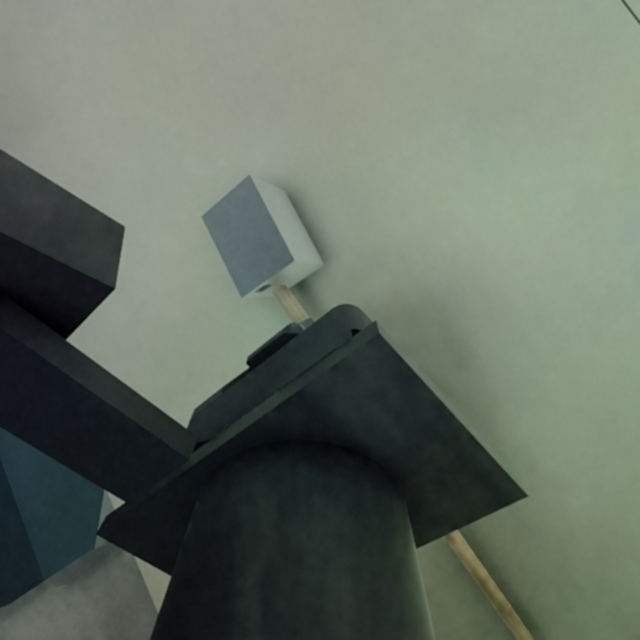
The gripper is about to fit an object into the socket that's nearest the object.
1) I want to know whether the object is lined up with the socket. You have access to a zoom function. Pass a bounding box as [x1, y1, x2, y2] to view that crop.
[240, 250, 340, 350]
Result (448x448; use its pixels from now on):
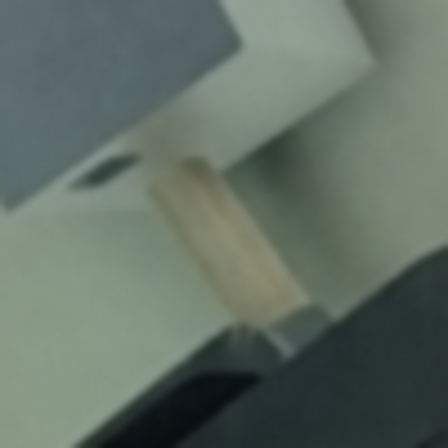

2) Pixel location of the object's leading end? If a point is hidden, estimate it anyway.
(172, 173)

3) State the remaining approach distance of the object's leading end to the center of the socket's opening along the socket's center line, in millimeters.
2.4 mm

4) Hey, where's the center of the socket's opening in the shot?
(104, 172)

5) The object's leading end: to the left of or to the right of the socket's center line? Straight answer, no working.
right

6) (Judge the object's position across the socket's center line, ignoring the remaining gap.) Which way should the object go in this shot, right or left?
It should go left.

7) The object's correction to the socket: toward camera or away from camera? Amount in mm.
Toward camera, 4.9 mm.

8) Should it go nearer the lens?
Yes

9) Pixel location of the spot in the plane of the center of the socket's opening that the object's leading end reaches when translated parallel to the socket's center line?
(164, 156)

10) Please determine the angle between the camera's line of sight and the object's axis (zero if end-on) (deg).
74°

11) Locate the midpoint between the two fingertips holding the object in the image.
(320, 380)

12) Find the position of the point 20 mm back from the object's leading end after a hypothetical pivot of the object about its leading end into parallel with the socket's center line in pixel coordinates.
(249, 323)

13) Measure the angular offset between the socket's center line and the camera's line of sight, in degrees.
74°

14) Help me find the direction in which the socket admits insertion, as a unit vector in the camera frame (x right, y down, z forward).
[-0.46, -0.88, 0.13]

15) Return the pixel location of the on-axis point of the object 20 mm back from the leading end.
(269, 310)

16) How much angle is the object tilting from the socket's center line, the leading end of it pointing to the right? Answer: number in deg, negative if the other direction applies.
-8

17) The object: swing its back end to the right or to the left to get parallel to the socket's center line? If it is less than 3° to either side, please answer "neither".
left

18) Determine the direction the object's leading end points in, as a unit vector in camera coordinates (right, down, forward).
[-0.57, -0.81, 0.15]
